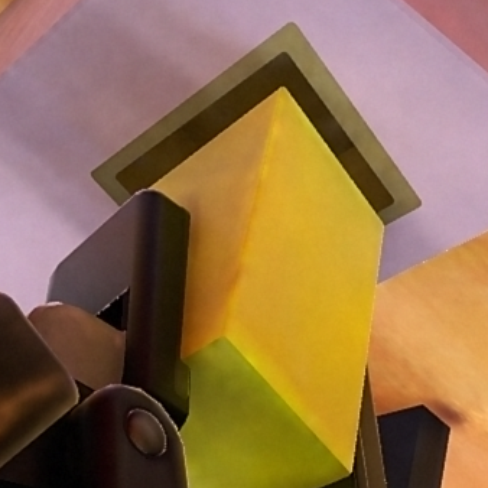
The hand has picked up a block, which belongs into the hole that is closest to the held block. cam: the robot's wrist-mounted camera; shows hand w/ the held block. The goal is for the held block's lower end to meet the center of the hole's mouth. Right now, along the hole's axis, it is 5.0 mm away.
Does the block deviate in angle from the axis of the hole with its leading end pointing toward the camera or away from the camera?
Away

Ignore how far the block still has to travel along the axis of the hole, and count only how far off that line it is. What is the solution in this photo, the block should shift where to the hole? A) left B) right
A

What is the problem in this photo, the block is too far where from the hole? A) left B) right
B

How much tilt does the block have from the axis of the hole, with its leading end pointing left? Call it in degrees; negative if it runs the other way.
2
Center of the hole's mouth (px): (251, 188)
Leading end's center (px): (246, 218)
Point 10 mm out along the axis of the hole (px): (235, 241)
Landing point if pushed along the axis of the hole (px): (254, 192)
